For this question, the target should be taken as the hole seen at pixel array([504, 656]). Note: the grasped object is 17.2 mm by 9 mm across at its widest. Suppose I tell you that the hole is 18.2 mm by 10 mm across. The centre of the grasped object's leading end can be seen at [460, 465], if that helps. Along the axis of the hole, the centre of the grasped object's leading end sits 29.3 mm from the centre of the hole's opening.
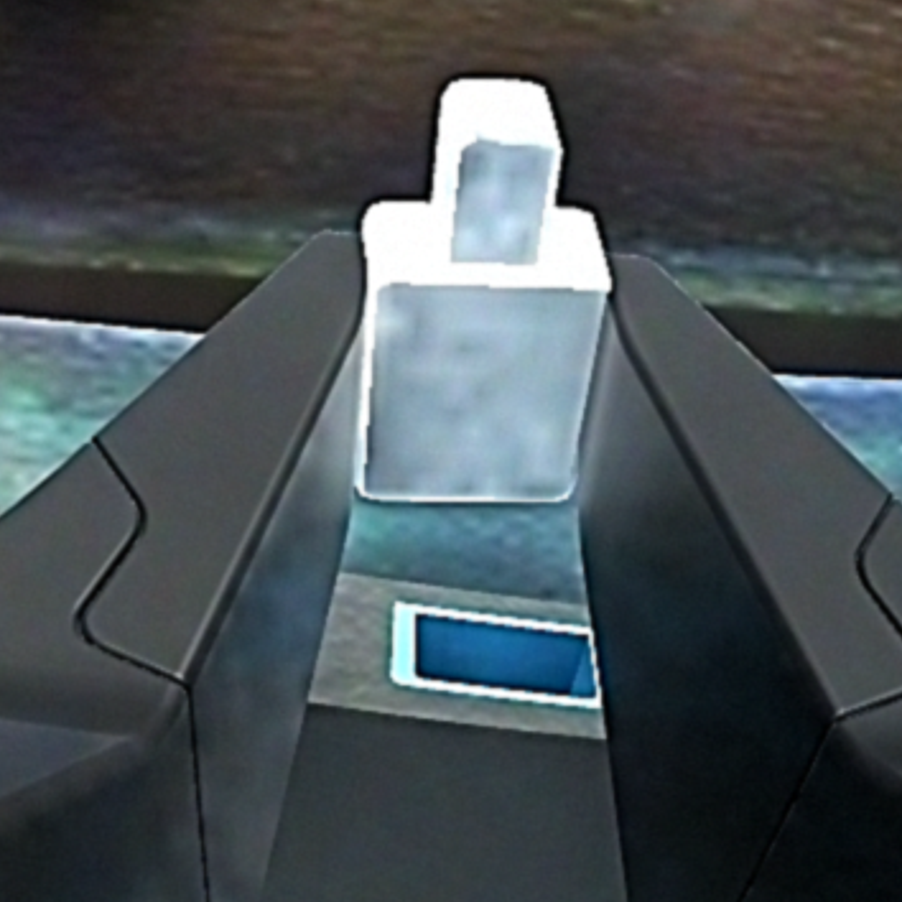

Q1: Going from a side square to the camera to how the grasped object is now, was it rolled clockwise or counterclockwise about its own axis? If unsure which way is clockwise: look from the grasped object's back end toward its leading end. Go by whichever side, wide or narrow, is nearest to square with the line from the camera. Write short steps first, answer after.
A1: Across its leading end, its midline runs from [352, 463] to [565, 467]
Square to the camera, that would run from [353, 451] to [566, 478]
So it's rolled about 9° counterclockwise
Final answer: Counterclockwise

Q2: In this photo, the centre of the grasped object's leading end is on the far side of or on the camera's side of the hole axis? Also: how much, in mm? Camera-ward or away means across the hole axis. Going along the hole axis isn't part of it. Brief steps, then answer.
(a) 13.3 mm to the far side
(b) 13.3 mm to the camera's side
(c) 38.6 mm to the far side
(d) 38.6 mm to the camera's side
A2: Leading end at [460, 465], hole at [504, 656]
Gap along the axis ≈ 29.3 mm
Pushed straight in, it lands at [400, 724]
Its miss has a component of 91.4 px towards the camera
Scale that way ≈ 6.87 px/mm
Offset = 91.4 / 6.87 = 13.3 mm
Final answer: b

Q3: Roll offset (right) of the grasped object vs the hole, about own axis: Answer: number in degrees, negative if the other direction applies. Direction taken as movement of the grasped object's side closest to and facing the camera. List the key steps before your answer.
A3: Across its leading end, its midline runs from [352, 463] to [565, 467]
Matched to the hole, that would run from [352, 457] to [566, 473]
So it's rolled about 5° right
Final answer: 5

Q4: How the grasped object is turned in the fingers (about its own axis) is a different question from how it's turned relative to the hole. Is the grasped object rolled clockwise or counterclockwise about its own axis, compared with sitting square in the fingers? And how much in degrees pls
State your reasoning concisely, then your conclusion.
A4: Across its leading end, its midline runs from [352, 463] to [565, 467]
Square in the fingers, that would run from [352, 457] to [566, 473]
So it's rolled about 5° counterclockwise
Final answer: 5 degrees counterclockwise

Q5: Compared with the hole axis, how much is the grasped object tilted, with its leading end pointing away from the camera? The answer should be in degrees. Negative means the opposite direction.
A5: 11

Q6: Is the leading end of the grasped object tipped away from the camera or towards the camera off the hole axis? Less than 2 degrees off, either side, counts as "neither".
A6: Away

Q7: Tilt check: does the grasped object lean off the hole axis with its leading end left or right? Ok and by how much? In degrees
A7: 3 degrees right

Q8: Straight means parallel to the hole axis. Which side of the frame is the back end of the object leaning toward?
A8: Left
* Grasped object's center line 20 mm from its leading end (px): [486, 259]
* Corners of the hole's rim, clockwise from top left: [415, 612], [589, 634], [597, 700], [413, 677]
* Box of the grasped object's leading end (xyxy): [352, 425, 573, 506]
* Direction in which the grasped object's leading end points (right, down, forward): [-0.07, 0.84, 0.54]
